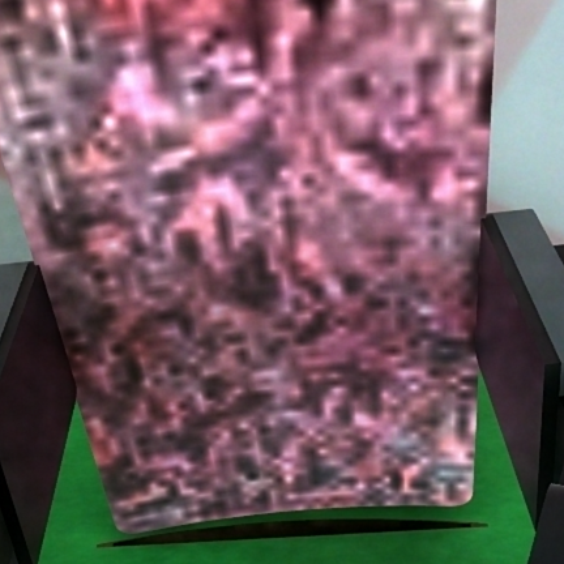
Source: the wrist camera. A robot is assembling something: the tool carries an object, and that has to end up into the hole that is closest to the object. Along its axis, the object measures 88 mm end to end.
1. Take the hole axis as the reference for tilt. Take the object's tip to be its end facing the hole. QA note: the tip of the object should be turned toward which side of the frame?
Left
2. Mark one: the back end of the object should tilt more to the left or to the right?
right
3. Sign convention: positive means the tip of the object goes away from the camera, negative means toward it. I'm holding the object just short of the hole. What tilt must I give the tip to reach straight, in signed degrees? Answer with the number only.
-13
